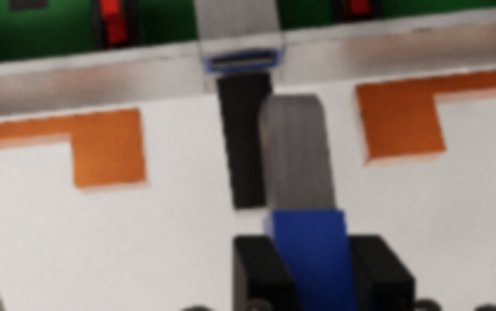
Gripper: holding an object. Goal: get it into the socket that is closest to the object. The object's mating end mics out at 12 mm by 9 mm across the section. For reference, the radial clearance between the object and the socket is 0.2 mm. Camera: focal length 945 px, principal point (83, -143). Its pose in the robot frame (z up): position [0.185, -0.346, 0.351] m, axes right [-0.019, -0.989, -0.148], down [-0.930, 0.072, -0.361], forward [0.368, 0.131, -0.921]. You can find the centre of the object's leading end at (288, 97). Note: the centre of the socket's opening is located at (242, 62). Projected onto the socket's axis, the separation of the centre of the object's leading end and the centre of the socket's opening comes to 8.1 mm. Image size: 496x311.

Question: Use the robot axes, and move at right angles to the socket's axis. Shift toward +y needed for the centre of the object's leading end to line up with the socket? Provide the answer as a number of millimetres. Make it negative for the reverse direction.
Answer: 8
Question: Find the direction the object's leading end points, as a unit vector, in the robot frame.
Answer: [0.99, 0.01, -0.13]
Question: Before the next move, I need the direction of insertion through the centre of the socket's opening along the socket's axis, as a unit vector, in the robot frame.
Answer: [0.99, 0.06, -0.09]
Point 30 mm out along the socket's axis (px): (264, 211)
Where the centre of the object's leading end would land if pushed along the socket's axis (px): (282, 59)
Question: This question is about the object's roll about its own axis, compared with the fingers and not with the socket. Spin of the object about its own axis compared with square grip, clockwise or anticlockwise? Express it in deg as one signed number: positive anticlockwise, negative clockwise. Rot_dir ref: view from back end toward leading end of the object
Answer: 0
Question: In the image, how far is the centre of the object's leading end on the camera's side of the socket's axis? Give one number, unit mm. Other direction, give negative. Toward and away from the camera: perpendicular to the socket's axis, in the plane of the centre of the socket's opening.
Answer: -2
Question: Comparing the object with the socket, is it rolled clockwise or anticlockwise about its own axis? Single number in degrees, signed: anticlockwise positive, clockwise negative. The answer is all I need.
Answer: -9
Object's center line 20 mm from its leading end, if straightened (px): (305, 198)
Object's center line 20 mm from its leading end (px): (300, 198)
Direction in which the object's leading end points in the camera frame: [-0.01, -0.88, 0.48]
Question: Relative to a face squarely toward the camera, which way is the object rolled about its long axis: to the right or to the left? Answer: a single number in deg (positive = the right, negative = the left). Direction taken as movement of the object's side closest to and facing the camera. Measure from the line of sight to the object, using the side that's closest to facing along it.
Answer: 12
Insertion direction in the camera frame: [-0.06, -0.89, 0.46]
